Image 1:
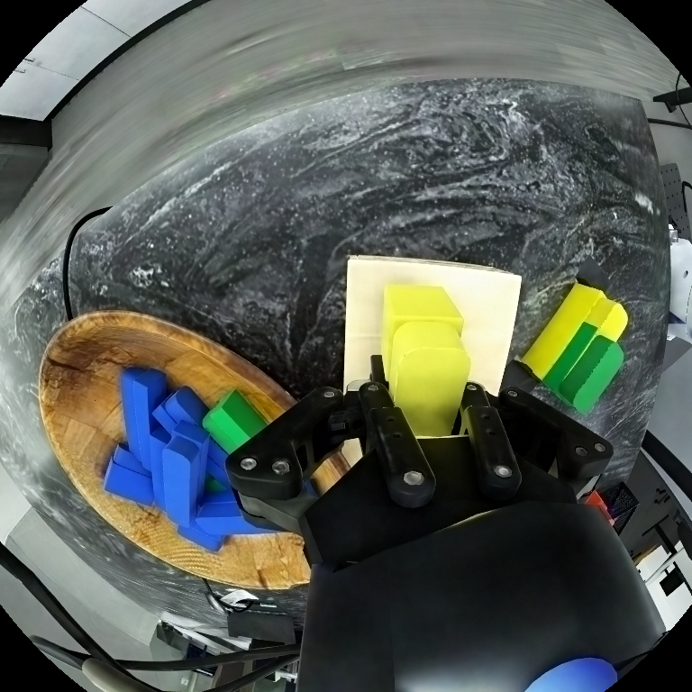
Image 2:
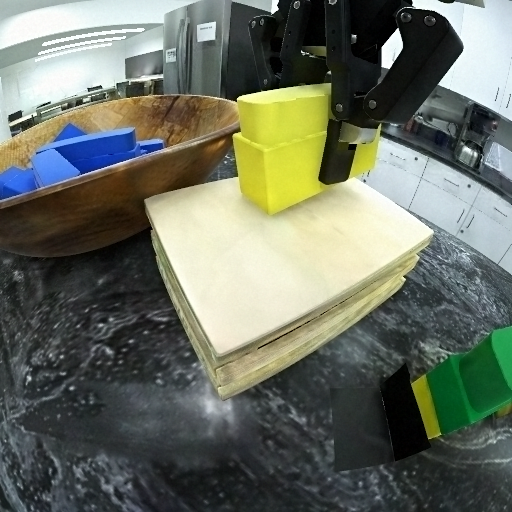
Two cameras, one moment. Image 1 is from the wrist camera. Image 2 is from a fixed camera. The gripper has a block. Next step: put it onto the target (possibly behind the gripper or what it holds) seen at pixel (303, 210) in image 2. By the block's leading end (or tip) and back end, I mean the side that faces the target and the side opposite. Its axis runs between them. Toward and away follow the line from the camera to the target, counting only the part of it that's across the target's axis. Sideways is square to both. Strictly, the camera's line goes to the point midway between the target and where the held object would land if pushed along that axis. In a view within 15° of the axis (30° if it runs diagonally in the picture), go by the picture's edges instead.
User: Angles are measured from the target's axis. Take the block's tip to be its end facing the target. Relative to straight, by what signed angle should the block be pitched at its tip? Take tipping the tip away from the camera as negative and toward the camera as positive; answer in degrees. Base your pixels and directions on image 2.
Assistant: +8°
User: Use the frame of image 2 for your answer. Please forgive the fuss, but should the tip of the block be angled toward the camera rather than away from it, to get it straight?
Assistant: Yes
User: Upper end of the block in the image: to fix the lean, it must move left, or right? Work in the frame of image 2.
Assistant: right
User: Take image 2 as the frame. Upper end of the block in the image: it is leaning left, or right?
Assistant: left
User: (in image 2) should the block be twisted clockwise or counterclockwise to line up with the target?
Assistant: clockwise
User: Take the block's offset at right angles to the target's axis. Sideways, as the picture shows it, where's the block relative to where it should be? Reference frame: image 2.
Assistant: Too far right
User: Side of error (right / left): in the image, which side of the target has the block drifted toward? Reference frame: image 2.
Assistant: Right
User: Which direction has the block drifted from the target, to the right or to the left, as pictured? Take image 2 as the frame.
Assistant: It has drifted to the right.
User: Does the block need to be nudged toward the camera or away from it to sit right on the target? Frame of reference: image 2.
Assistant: Toward it
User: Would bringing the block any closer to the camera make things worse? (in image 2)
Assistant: No
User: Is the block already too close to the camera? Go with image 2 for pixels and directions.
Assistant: No
